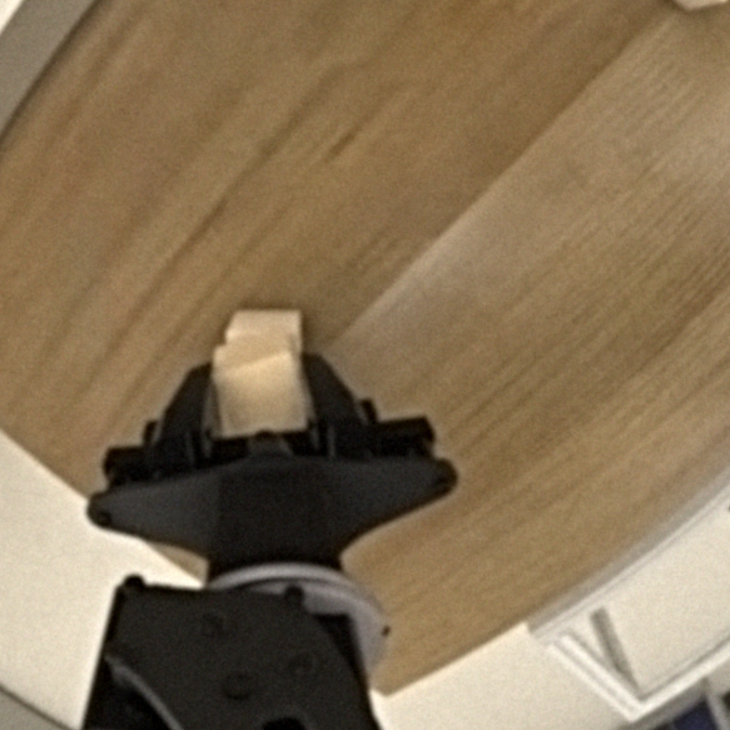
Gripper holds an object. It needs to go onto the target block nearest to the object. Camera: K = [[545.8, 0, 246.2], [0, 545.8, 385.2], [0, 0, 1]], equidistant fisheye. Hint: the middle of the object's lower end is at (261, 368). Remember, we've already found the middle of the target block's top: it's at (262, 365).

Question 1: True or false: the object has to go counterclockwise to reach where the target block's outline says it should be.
False.
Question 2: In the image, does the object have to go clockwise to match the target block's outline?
Yes.
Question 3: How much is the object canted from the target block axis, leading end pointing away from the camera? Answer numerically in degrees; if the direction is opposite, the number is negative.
3
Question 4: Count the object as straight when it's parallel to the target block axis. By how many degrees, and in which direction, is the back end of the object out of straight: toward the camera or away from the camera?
3°, toward the camera
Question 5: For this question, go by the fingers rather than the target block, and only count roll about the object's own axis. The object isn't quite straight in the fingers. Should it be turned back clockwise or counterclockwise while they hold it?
It should be turned back clockwise, 12 degrees.
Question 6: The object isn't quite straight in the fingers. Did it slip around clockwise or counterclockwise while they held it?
It slipped around counterclockwise, 12 degrees.
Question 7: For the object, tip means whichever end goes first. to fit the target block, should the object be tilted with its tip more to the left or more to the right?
right
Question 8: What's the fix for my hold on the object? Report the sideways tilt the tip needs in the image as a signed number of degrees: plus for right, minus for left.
7°
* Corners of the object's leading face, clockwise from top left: (215, 347), (284, 325), (304, 388), (239, 408)
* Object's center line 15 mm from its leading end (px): (262, 384)
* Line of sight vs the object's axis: 23°
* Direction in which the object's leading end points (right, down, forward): [0.00, -0.42, 0.91]
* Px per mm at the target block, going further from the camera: 2.3
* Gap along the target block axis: 4 mm
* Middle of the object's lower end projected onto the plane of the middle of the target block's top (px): (262, 364)
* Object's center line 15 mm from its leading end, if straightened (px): (256, 384)
